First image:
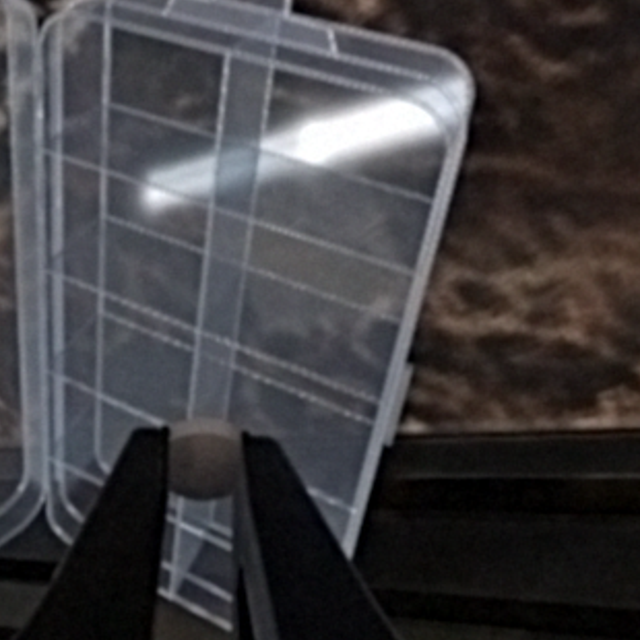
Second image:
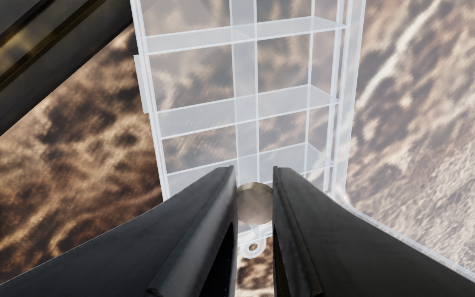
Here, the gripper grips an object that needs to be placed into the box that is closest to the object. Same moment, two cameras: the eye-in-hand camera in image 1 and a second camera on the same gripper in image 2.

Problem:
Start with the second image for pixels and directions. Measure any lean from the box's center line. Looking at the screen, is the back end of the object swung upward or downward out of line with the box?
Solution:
downward

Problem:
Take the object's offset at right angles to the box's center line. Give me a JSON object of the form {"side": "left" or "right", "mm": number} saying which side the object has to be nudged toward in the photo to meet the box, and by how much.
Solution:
{"side": "left", "mm": 4}

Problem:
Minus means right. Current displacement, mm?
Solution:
-4 mm

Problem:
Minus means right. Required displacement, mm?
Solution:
4 mm

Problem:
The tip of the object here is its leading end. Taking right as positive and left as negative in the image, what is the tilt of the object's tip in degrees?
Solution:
26°

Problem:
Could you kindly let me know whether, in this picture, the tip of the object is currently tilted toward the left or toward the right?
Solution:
The tip is tilted toward the right.

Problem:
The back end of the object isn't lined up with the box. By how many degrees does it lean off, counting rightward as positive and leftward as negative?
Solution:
-26°

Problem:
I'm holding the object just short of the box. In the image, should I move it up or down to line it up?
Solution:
up
